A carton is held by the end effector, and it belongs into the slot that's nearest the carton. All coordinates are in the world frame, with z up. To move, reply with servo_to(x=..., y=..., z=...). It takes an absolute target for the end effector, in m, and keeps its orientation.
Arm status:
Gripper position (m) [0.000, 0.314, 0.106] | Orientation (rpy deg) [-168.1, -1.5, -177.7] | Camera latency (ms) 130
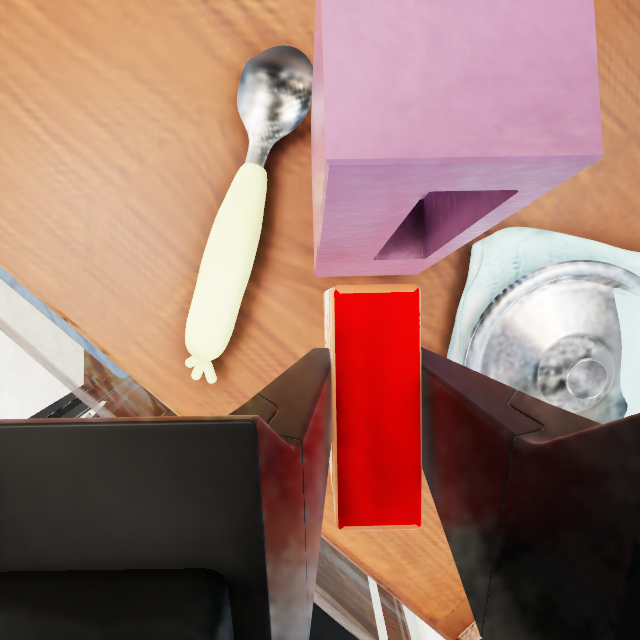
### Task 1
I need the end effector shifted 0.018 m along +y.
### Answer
servo_to(x=0.000, y=0.332, z=0.106)
